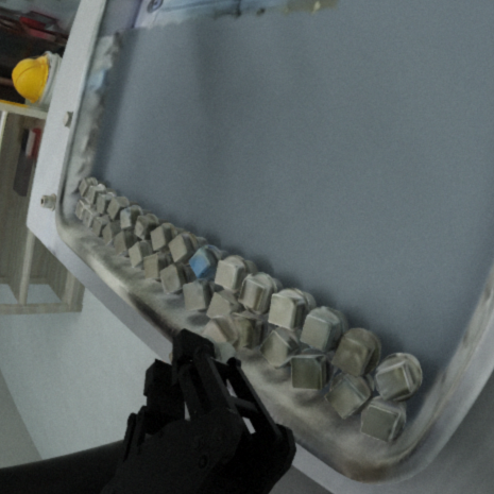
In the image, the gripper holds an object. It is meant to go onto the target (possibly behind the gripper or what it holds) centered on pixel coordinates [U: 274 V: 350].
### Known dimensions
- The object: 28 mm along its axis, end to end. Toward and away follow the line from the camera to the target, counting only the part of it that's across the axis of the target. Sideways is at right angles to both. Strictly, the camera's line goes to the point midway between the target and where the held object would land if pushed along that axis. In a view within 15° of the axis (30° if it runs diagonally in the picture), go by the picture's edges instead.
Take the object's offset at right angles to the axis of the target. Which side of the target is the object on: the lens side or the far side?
the far side
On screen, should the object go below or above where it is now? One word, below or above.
below
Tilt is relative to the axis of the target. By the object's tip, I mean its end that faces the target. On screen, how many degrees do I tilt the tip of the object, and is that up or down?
9°, up
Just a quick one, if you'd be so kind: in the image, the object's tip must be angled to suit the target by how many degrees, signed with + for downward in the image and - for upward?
-9°
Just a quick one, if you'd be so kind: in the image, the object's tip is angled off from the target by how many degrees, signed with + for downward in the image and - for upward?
+9°
